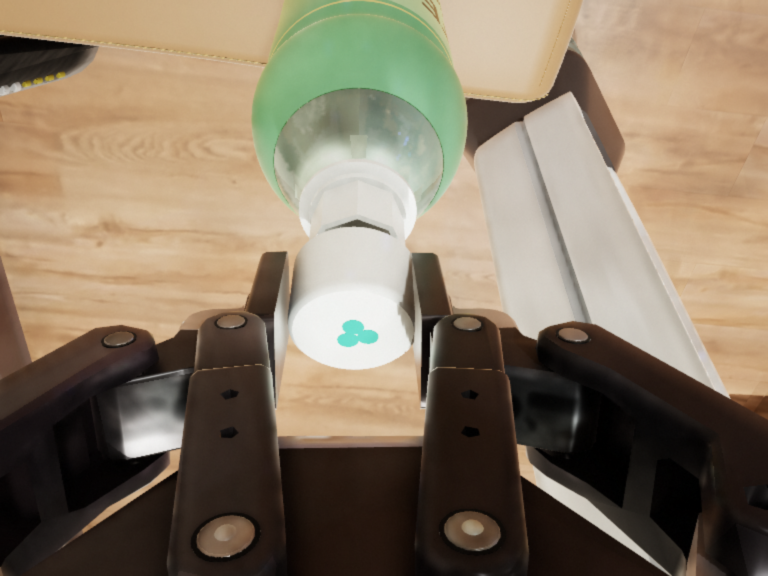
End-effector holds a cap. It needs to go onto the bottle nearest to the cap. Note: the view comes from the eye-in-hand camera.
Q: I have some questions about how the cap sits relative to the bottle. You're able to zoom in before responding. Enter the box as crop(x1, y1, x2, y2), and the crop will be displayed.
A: crop(250, 210, 430, 390)
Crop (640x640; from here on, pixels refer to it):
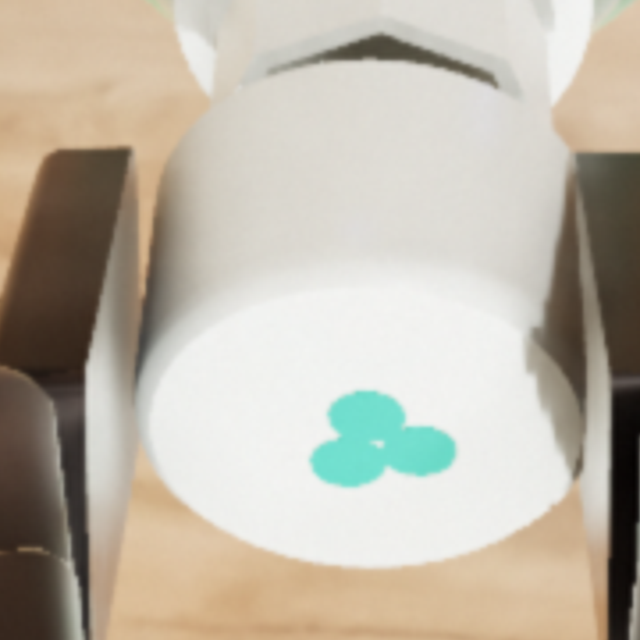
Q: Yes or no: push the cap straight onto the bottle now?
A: No. Tilt the cap's tail end 6 deg toward the viewer, pivoting on its leading end. Then push it straight on.
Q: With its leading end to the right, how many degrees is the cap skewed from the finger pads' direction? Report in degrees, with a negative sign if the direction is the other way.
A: +1
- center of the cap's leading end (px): [373, 224]
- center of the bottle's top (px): [380, 160]
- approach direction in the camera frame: [0.00, -0.65, 0.76]
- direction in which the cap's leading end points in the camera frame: [0.00, -0.72, 0.69]
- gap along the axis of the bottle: 7.2 mm
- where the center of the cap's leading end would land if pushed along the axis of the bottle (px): [376, 160]
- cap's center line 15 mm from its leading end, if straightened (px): [367, 372]
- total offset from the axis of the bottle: 0.3 mm
